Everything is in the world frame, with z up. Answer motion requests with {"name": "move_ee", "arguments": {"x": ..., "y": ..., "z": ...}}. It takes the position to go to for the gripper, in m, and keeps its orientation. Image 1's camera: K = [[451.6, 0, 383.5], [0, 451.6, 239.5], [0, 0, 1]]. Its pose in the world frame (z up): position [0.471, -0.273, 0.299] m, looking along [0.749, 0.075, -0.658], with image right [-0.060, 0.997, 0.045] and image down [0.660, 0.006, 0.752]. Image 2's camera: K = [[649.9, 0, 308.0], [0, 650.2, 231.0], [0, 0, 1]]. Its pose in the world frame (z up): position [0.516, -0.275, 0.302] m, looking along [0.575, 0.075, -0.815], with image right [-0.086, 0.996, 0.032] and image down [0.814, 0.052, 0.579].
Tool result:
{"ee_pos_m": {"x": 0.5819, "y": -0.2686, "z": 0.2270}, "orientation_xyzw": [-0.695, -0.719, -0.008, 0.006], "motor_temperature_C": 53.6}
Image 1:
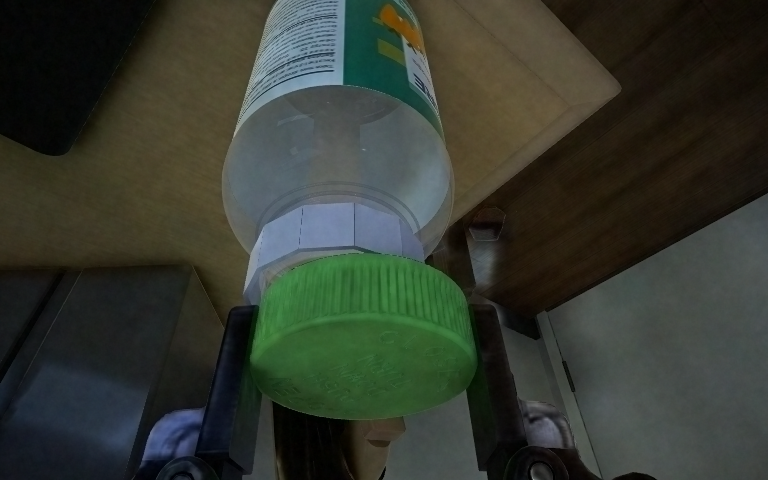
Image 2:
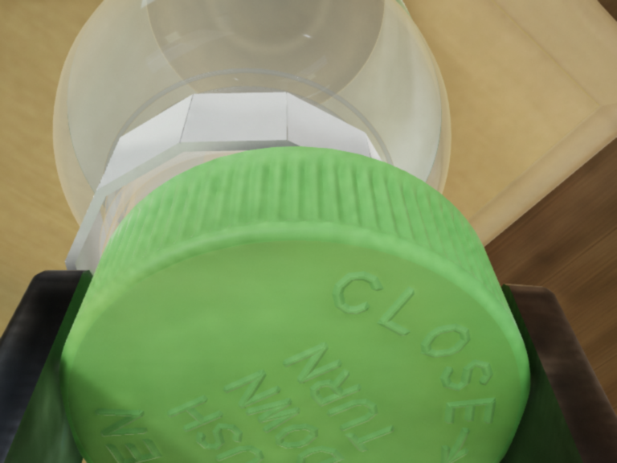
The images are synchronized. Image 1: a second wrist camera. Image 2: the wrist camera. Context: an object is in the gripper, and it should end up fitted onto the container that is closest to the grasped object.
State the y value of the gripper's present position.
-0.2686
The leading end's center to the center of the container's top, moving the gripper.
{"name": "move_ee", "arguments": {"x": 0.5796, "y": -0.2762, "z": 0.2238}}
